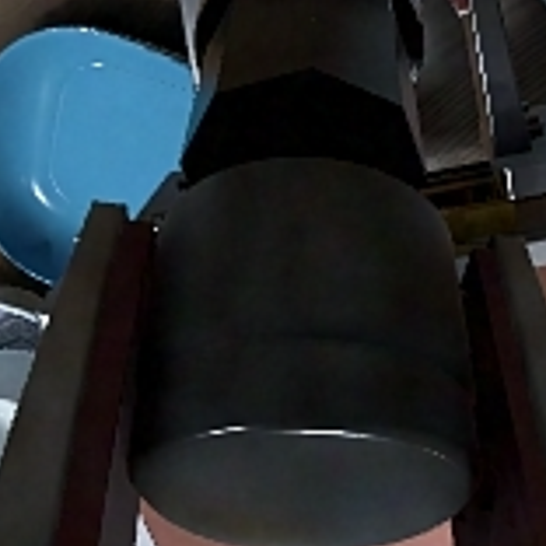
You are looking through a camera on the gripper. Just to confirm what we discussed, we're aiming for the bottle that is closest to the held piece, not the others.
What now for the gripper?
Swing the held piece's rear end 5° closer to the camera, pivoting on its leading end. Shift the held piece 8 mm closer to the camera. Then slide it straight on.
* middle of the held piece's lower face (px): (304, 264)
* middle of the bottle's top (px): (303, 172)
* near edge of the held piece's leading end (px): (307, 156)
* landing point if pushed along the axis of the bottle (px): (305, 230)
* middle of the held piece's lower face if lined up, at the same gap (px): (302, 206)
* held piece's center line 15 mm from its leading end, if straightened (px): (303, 380)
